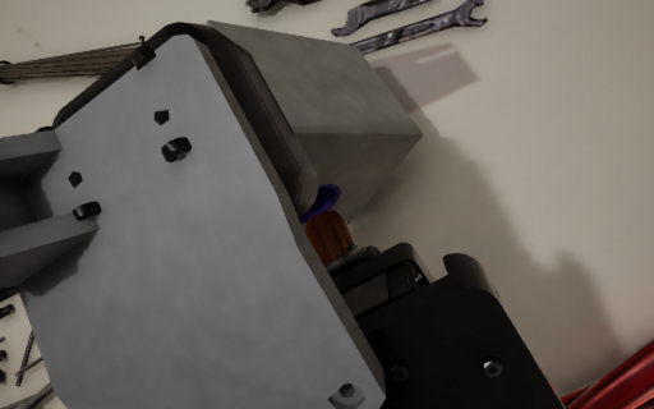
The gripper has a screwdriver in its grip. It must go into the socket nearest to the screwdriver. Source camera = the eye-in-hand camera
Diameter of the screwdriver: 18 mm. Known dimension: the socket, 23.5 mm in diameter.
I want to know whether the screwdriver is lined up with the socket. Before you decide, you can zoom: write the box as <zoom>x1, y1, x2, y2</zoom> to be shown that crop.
<zoom>250, 150, 380, 280</zoom>
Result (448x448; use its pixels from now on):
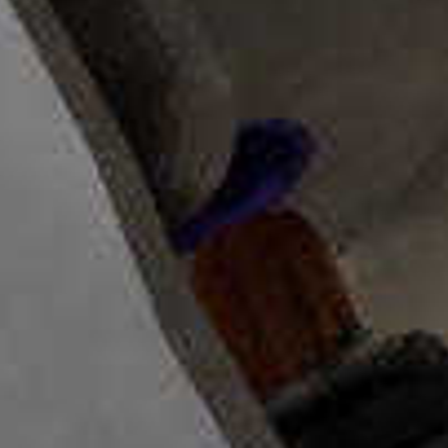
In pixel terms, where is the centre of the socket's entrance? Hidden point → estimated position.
[212, 192]
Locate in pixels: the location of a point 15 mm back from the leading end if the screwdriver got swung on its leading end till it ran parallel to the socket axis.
[310, 344]
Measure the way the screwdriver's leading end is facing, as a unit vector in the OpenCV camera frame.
[-0.36, -0.83, 0.42]
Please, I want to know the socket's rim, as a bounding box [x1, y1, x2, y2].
[122, 129, 299, 251]
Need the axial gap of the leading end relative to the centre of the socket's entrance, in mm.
6.2 mm
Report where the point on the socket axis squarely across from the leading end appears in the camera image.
[236, 233]
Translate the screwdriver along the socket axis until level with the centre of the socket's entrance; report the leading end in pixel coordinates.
[225, 202]
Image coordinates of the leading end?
[249, 242]
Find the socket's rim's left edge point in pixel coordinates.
[125, 242]
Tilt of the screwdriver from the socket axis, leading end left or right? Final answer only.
Right
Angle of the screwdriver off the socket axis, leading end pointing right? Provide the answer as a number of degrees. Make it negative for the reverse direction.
6.9
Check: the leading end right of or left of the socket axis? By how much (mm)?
Right, 0.8 mm
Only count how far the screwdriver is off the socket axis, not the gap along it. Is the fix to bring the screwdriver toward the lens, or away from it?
Toward the lens, 4.3 mm.
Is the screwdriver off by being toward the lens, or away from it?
Away from the lens, 4.3 mm.
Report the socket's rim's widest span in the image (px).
197 px
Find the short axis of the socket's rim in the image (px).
84 px
